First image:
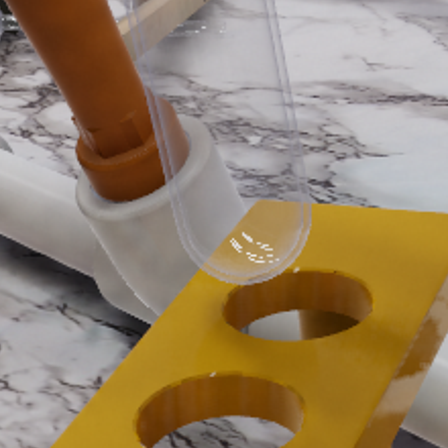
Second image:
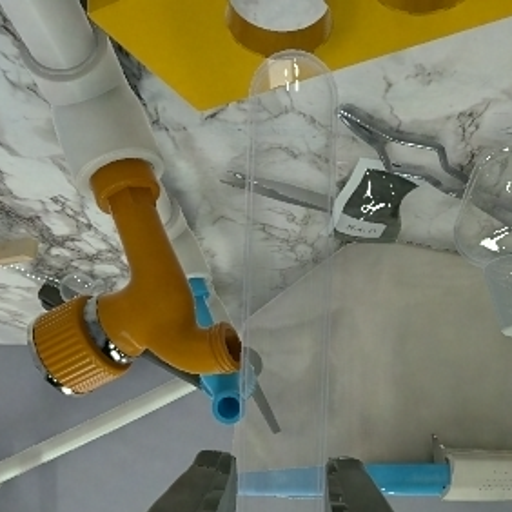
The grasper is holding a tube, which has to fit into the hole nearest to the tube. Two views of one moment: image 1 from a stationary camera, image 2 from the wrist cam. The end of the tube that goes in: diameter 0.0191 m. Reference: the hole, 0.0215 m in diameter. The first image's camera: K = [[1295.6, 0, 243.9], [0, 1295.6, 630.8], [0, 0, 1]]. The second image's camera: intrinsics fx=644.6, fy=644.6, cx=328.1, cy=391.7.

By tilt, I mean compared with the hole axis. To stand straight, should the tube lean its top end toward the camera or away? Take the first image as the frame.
toward

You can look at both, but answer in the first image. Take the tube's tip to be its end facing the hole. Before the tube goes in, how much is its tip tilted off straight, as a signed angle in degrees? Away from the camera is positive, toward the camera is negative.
-11°

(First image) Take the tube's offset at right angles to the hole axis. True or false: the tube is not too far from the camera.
False

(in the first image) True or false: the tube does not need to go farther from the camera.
True

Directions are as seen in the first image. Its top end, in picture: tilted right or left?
left

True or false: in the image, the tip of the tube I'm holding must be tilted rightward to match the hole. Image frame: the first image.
False

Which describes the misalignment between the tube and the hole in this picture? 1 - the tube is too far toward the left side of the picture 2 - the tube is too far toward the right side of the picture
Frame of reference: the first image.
1
